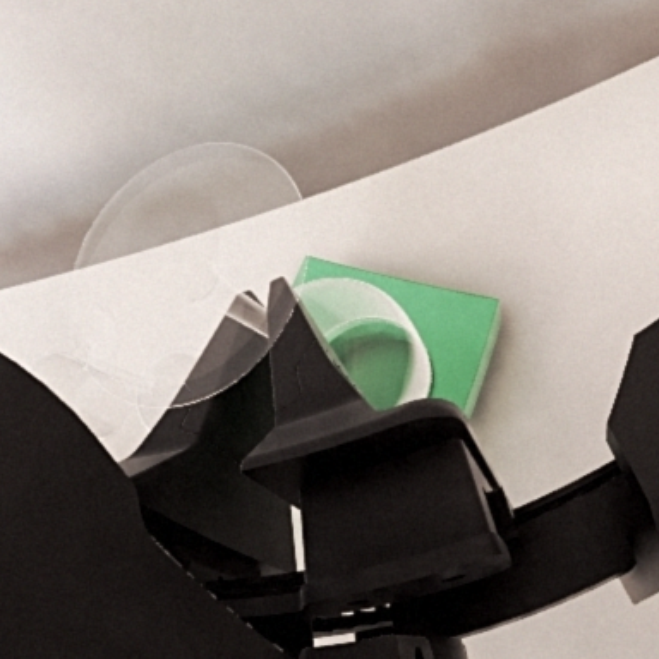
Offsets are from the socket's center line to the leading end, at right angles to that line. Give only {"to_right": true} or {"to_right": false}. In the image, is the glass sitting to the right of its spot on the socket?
{"to_right": true}
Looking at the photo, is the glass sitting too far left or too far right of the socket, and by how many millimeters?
Too far right, 4 mm
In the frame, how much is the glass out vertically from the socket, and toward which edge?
3 mm, toward the bottom edge
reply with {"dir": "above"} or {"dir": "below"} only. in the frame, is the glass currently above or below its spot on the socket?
{"dir": "below"}
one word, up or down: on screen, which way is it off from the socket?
down
